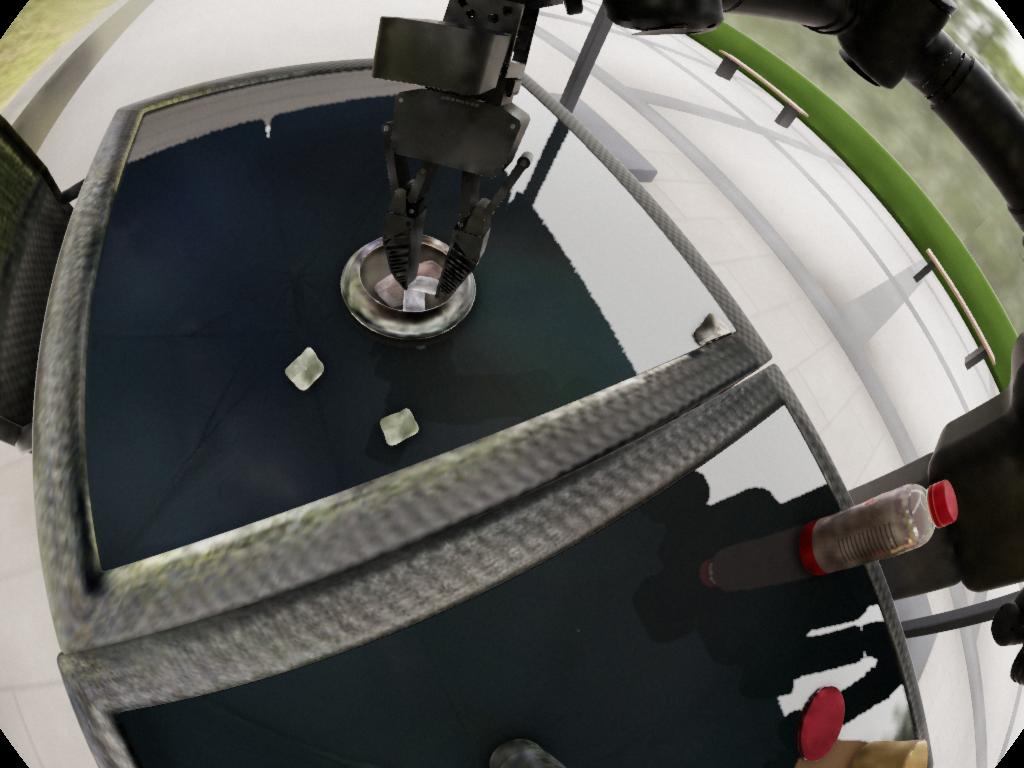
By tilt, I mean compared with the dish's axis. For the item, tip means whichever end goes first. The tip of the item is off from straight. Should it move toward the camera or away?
away
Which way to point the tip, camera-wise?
Away from the camera.
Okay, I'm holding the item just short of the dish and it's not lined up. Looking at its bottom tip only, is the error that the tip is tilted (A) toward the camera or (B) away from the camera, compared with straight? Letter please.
A
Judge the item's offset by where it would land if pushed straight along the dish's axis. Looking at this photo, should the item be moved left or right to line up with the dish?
It should be moved left.
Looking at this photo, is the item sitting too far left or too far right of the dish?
It's sitting too far right.
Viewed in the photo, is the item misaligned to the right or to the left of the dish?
Right
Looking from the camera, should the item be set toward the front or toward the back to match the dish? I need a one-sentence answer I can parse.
It should be set toward the back.
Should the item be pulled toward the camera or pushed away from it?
pushed
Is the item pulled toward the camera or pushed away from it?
pulled
